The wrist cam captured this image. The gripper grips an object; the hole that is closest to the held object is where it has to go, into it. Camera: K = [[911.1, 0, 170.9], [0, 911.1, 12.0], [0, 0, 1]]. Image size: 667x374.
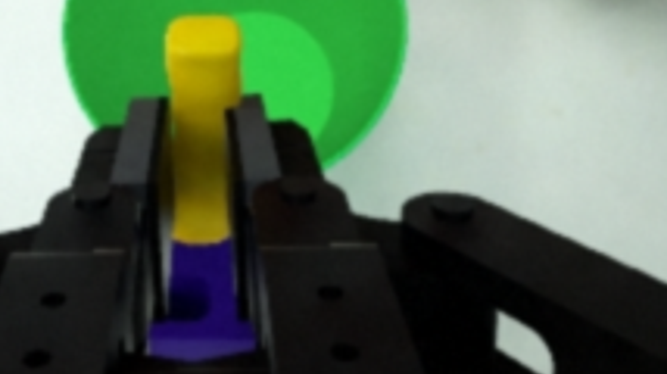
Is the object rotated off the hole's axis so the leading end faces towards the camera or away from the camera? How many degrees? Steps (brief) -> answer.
Leading end at (200, 226)
50 mm back along its center line: (202, 39)
If it were straight, that would be at (204, 43)
The difference has a component of 4.6 px away from the camera
At about 4.36 px/mm, that's 4.6 / 4.36 = 1.1 mm
Its rear end leans asin(1.1 / 50) = 1° that way, so its leading end points towards the camera
=> towards, 1°

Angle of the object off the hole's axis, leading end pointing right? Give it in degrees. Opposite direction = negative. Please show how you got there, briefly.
Leading end at (200, 226)
50 mm back along its center line: (202, 39)
If it were straight, that would be at (204, 43)
The difference has a component of 2.3 px left
At about 6.27 px/mm, that's 2.3 / 6.27 = 0.4 mm
Its rear end leans asin(0.4 / 50) = 0° that way
=> 0
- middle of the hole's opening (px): (179, 298)
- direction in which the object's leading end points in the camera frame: [0.01, 0.75, 0.66]
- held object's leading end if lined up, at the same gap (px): (179, 234)
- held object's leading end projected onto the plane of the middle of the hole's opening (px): (198, 290)
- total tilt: 1°
